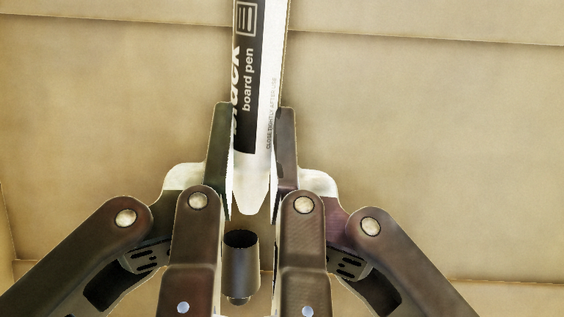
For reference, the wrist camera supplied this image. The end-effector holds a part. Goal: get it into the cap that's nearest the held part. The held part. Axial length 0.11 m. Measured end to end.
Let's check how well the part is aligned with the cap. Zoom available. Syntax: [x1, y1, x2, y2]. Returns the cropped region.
[160, 90, 350, 280]
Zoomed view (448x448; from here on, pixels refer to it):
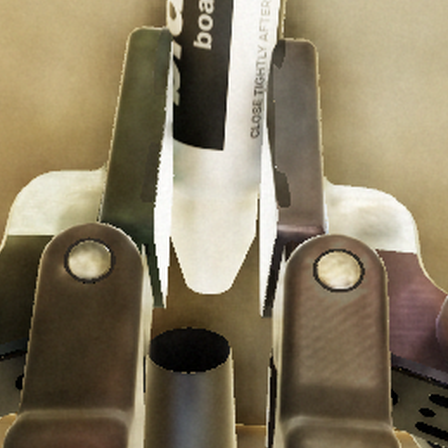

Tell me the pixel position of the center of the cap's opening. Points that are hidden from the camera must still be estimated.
[188, 351]

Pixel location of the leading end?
[209, 281]

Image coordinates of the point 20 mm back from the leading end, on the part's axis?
[215, 176]

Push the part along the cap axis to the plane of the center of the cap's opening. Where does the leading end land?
[206, 345]

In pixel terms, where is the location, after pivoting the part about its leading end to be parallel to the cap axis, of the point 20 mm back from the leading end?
[212, 173]

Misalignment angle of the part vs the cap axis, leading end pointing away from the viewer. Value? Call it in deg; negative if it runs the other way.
4

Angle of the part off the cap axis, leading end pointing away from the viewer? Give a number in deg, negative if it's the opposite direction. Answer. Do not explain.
4

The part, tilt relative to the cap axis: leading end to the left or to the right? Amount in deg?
1° left

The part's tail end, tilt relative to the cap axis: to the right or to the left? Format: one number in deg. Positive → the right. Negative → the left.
1

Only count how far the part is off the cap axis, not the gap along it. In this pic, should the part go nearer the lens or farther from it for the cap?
Nearer

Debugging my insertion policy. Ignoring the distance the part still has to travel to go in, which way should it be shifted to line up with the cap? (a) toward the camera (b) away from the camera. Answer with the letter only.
a

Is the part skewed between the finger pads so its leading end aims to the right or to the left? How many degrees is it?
1° left

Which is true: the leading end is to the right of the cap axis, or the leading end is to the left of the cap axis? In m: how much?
0.0031 m right

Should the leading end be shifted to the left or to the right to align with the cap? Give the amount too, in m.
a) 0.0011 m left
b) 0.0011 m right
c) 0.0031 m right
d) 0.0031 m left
d
